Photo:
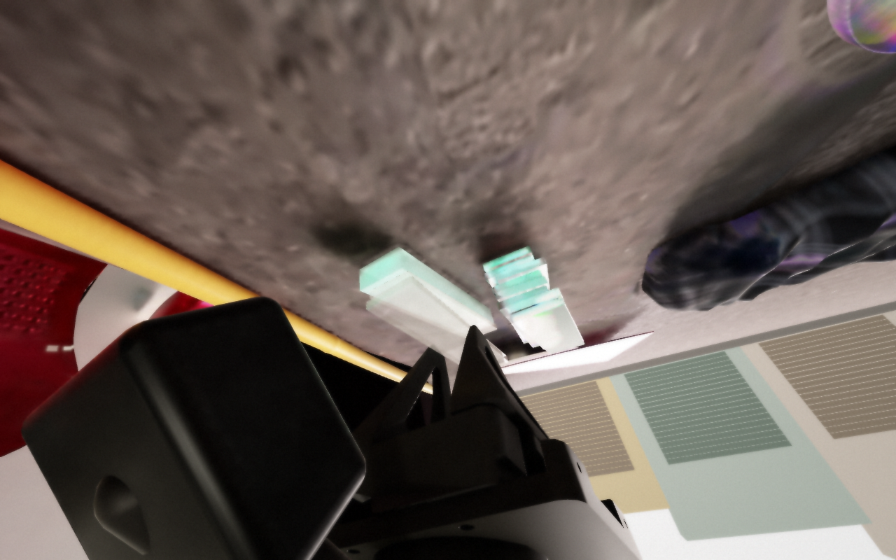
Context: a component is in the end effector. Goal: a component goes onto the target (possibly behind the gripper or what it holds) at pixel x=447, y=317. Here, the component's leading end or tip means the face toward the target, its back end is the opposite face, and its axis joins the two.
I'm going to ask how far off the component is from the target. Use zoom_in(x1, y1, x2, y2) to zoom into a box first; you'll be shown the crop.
zoom_in(290, 240, 560, 510)
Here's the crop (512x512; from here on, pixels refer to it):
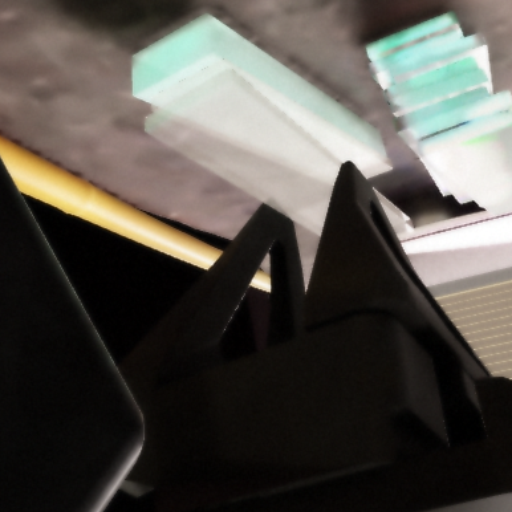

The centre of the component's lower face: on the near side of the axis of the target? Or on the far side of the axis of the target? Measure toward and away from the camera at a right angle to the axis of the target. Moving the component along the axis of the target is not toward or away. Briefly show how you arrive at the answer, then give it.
Leading end at (305, 178), target at (298, 146)
Gap along the axis ≈ 15.5 mm
Pushed straight on, it lands at (297, 136)
Its miss has a component of 9.8 px to the near side
Scale that way ≈ 1.11 px/mm
Offset = 9.8 / 1.11 = 8.8 mm
Answer: near side

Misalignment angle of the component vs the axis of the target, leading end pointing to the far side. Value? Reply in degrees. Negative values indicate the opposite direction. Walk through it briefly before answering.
Leading end at (305, 178)
10 mm back along its center line: (309, 205)
If it were straight, that would be at (310, 207)
The difference has a component of 1.8 px to the near side
At about 0.89 px/mm, that's 1.8 / 0.89 = 2.0 mm
Its back end leans asin(2.0 / 10) = 12° that way, so its leading end points to the far side
Answer: 12

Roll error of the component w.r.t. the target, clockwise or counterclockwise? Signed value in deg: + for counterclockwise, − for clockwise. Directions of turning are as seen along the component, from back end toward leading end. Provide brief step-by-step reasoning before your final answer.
Across its leading end, its midline runs from (269, 195) to (342, 160)
Matched to the target, that would run from (270, 195) to (341, 160)
So it's rolled about 1° clockwise
Answer: -1

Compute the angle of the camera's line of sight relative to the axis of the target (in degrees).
67 degrees

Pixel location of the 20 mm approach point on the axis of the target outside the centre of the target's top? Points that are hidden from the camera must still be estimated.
(308, 199)
